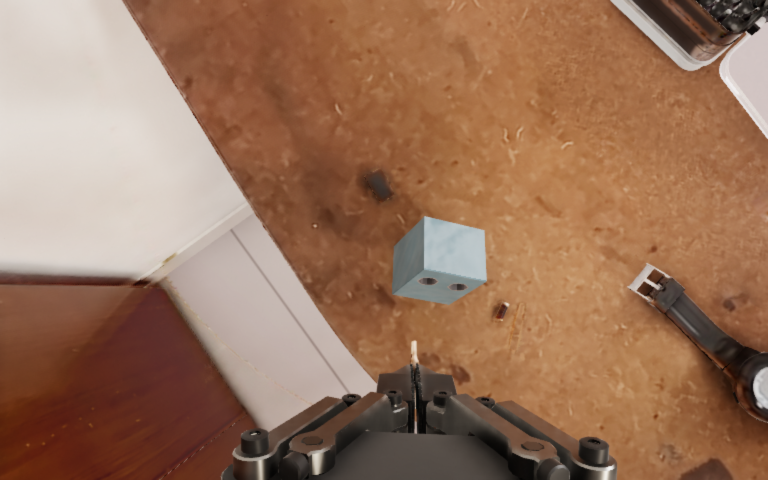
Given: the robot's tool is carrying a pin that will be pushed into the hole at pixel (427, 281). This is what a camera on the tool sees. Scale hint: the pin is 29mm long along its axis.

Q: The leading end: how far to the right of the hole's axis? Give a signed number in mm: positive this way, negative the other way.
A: -6.0

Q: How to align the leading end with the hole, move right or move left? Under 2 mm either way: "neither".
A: right
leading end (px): [414, 341]
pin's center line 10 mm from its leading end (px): [414, 363]
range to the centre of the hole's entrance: 25.5 cm
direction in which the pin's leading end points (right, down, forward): [0.03, -0.91, 0.42]
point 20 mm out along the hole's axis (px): [427, 321]
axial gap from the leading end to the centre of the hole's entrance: 30.0 mm
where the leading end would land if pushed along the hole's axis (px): [415, 279]
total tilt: 2 degrees
